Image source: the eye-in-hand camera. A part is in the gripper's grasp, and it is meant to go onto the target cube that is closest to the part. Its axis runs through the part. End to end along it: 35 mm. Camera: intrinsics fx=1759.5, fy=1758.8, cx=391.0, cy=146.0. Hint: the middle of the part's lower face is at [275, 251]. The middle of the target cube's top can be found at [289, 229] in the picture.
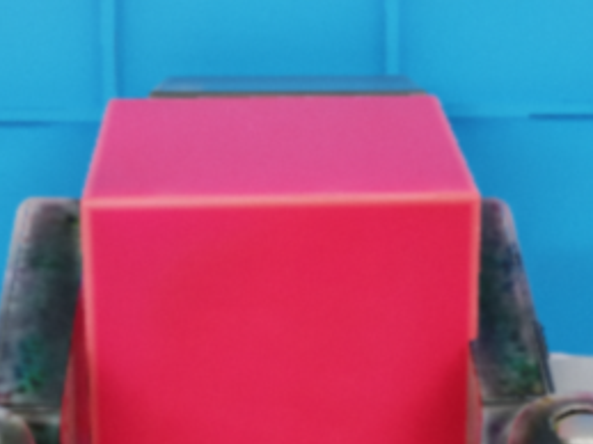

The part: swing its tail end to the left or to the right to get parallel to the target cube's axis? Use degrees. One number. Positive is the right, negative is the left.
-1
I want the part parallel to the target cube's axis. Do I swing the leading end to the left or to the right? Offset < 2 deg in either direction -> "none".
none
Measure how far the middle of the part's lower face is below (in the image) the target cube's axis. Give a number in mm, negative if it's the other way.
-1.9
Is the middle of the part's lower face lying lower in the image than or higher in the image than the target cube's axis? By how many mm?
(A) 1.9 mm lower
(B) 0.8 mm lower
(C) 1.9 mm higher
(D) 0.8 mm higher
C
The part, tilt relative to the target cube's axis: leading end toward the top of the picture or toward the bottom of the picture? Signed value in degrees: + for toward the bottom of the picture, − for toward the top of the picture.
-11
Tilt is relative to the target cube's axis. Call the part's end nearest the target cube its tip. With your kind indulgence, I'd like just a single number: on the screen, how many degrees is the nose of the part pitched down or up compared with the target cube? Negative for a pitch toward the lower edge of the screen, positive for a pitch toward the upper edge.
+11°
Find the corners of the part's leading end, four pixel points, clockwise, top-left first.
[107, 97], [437, 94], [432, 395], [118, 403]
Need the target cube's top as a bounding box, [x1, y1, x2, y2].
[145, 88, 430, 370]
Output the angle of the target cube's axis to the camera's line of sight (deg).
8
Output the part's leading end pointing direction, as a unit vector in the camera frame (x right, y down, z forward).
[-0.09, -0.28, 0.96]
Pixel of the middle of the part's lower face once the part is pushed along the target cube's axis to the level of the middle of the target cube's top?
[275, 215]
